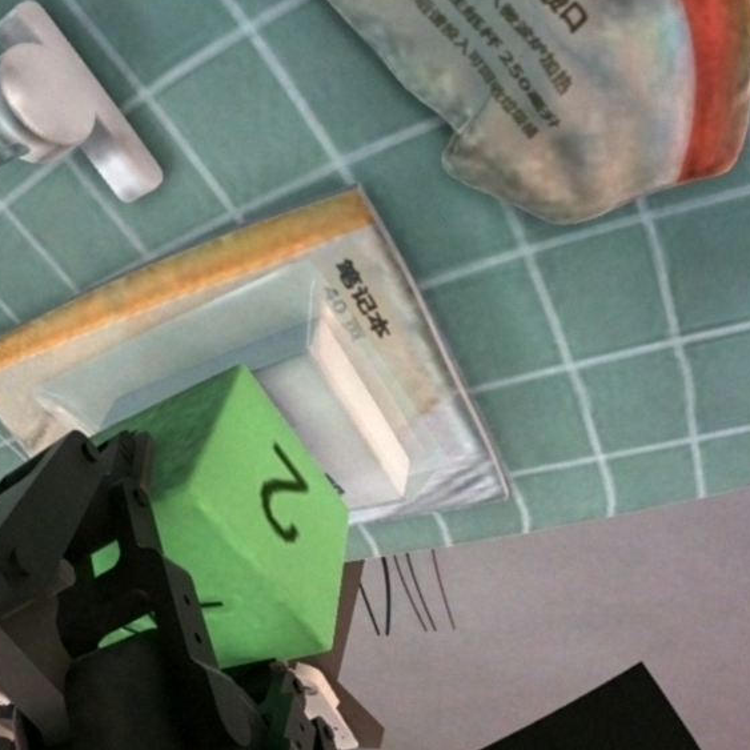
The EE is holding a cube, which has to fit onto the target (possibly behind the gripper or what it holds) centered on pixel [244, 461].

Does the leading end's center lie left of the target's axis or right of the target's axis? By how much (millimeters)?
8.5 mm left
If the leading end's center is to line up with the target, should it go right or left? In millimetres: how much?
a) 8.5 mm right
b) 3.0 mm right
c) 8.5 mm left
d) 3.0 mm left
a
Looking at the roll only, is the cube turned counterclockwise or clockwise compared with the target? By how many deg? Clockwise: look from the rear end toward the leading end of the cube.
1 degree clockwise
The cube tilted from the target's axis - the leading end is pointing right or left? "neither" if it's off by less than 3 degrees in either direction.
neither
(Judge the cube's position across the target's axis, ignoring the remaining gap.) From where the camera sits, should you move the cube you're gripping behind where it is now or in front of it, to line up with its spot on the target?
Behind
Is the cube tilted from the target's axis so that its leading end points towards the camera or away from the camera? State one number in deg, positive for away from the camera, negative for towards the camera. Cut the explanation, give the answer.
14
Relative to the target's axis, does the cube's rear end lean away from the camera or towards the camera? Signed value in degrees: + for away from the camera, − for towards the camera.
-14
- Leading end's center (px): (214, 474)
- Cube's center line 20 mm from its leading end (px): (200, 509)
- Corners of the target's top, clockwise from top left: (82, 427), (311, 338), (423, 500), (201, 541)
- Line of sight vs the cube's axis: 40 degrees
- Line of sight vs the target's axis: 52 degrees
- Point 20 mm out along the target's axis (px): (228, 502)
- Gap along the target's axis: 15.0 mm
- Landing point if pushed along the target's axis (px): (226, 443)
